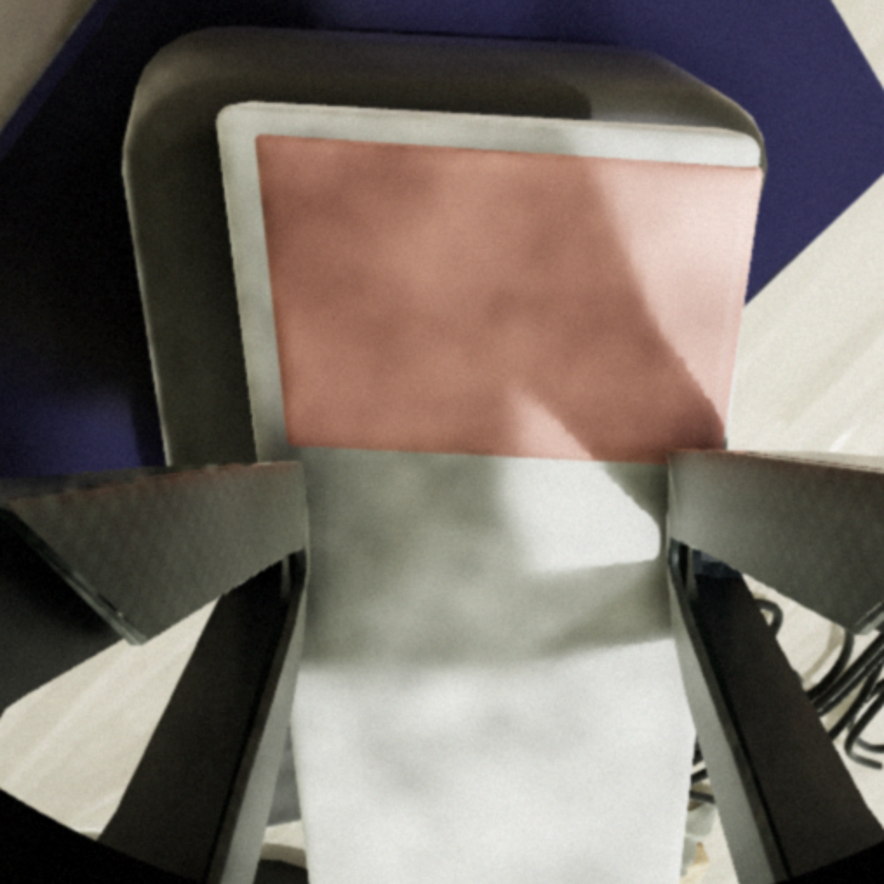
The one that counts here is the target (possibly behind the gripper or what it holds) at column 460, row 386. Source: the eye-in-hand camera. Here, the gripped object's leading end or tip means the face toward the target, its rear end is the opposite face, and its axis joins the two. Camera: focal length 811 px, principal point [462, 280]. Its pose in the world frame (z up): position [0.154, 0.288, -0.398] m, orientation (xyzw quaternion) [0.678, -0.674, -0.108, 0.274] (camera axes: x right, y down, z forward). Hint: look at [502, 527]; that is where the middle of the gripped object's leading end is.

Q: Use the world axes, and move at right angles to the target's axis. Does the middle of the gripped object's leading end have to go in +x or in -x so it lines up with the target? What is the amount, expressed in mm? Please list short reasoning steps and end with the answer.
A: Move right ≈ 0.8 mm, along [0.32, -0.95, 0.00]
Move away from the camera ≈ 0.2 mm, along [-0.95, -0.32, 0.00]
x: 0.8 × 0.32 + 0.2 × -0.95 = 0.1 mm
Answer: 0.1 mm +x

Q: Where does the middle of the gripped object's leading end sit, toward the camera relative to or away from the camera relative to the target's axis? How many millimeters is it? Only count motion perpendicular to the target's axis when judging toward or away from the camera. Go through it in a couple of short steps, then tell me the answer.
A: Leading end at [502, 527], target at [460, 386]
Gap along the axis ≈ 26.1 mm
Pushed straight on, it lands at [454, 387]
Its miss has a component of 1.3 px toward the camera
Scale that way ≈ 5.3 px/mm
Offset = 1.3 / 5.3 = 0.2 mm
Answer: 0.2 mm toward

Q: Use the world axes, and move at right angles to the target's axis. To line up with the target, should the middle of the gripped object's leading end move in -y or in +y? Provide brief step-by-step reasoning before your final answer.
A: Move right ≈ 0.8 mm, along [0.32, -0.95, 0.00]
Move away from the camera ≈ 0.2 mm, along [-0.95, -0.32, 0.00]
y: 0.8 × -0.95 + 0.2 × -0.32 = -0.8 mm
Answer: -y

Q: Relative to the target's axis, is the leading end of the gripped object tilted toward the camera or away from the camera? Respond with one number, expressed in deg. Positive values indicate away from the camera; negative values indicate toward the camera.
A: 20

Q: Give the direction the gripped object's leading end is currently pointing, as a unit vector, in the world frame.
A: [-0.28, -0.25, -0.93]

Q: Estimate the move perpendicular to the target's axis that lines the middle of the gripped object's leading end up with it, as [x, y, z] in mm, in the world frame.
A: [0.0, -0.8, 0.0]

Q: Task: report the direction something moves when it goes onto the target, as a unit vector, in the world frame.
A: [0.00, 0.00, -1.00]

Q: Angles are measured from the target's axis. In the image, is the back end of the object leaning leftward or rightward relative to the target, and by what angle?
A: Leftward, 9°

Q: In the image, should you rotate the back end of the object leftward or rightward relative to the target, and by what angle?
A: Rightward, 9°

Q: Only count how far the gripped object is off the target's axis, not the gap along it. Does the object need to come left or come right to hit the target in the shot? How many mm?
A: Right, 0.8 mm

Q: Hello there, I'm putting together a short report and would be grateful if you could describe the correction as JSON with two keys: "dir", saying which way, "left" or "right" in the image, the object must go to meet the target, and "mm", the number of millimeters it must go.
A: {"dir": "right", "mm": 0.8}
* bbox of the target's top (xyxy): [127, 98, 789, 614]
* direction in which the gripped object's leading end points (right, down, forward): [0.02, -0.26, 0.97]
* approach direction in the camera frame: [-0.22, -0.52, 0.83]
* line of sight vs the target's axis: 41°
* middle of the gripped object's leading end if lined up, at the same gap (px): [509, 526]
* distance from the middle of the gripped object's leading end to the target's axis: 0.8 mm
